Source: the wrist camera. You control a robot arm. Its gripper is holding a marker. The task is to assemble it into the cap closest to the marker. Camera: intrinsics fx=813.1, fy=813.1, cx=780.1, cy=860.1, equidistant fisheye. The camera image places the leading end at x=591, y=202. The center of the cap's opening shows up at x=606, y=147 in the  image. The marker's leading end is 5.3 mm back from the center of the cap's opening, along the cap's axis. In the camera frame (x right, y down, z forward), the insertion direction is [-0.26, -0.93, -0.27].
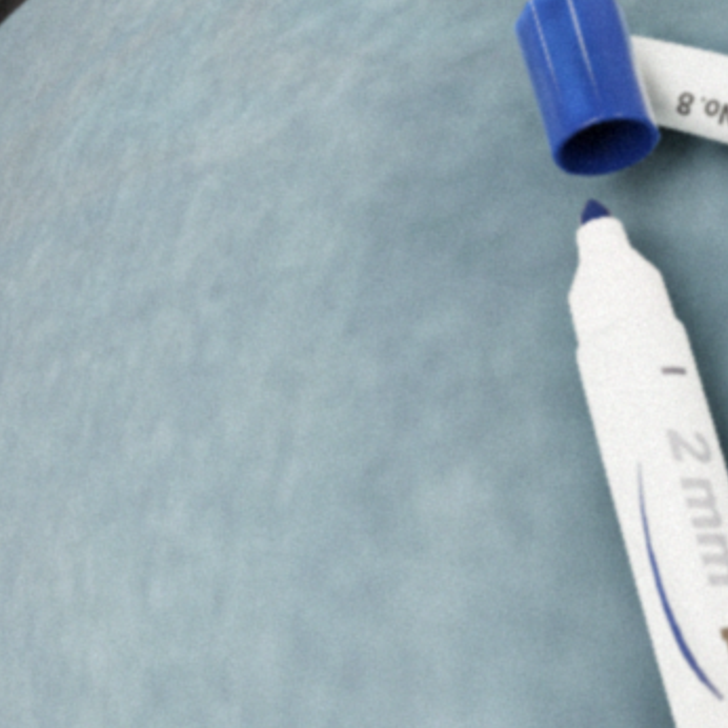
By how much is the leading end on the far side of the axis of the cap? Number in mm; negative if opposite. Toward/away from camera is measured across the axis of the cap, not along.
5.8
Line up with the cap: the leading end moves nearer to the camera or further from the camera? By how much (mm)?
5.8 mm nearer
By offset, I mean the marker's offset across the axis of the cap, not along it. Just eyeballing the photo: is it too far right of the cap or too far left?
It's too far left.
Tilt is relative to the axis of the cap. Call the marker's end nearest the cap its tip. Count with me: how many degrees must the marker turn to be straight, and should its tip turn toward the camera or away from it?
6 degrees, toward the camera.
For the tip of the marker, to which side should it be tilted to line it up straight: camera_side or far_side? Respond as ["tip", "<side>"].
["tip", "camera_side"]
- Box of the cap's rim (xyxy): [559, 119, 653, 173]
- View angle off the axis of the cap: 54°
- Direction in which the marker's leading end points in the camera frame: [-0.27, -0.95, -0.16]
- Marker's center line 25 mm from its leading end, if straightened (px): x=630, y=343
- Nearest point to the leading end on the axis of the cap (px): x=614, y=174
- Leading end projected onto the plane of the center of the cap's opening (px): x=583, y=175
